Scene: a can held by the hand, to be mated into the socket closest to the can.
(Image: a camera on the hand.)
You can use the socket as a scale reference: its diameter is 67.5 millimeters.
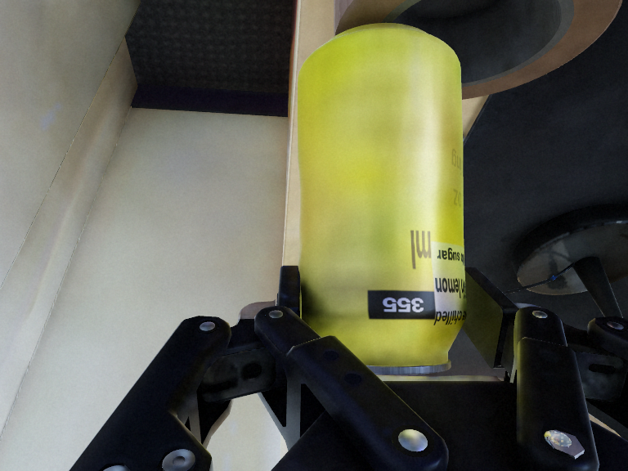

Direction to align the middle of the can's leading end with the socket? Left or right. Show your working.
Leading end at (377, 60), socket at (464, 42)
Gap along the axis ≈ 2.2 mm
Pushed straight in, it lands at (377, 55)
Its miss has a component of 87.9 px left
Scale that way ≈ 2.54 px/mm
Offset = 87.9 / 2.54 = 34.6 mm
Final answer: right

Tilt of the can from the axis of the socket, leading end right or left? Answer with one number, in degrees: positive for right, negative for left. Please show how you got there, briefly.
Leading end at (377, 60)
50 mm back along its center line: (377, 175)
If it were straight, that would be at (379, 175)
The difference has a component of 2.8 px left
At about 2.51 px/mm, that's 2.8 / 2.51 = 1.1 mm
Its back end leans asin(1.1 / 50) = 1° that way, so its leading end points right
Final answer: 1

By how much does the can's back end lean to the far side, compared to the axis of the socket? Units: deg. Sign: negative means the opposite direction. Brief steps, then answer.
Leading end at (377, 60)
50 mm back along its center line: (377, 175)
If it were straight, that would be at (379, 175)
The difference has a component of 0.2 px to the far side
At about 0.76 px/mm, that's 0.2 / 0.76 = 0.3 mm
Its back end leans asin(0.3 / 50) = 0° that way
Final answer: 0

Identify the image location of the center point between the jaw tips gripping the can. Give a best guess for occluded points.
(375, 282)

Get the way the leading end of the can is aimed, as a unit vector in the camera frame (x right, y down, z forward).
[0.02, -0.99, 0.14]
